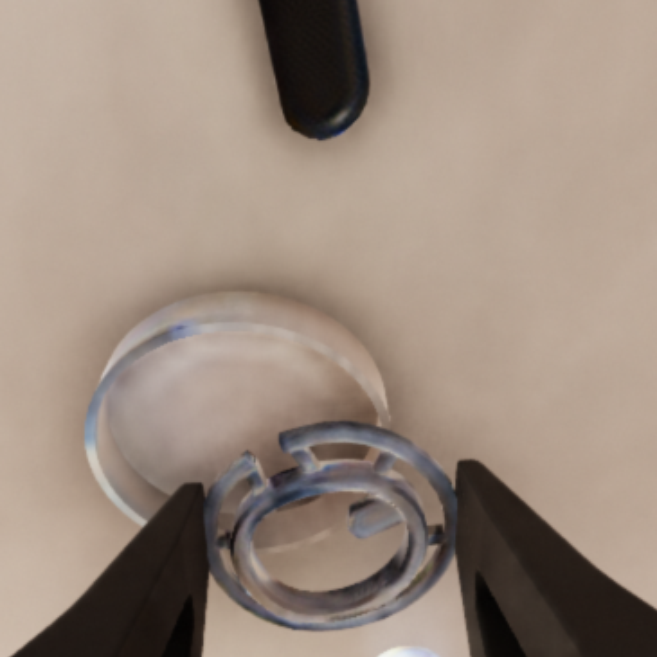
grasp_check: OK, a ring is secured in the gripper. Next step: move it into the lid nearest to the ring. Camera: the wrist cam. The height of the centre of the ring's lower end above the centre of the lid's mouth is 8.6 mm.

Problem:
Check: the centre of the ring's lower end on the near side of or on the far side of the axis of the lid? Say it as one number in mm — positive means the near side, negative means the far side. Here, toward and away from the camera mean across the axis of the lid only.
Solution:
-6
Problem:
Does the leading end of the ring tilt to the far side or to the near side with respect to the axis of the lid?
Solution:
Far side
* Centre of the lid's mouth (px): x=239, y=449
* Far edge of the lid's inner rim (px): x=238, y=549
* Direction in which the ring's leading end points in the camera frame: [-0.01, -0.41, 0.91]
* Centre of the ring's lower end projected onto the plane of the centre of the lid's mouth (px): x=324, y=482
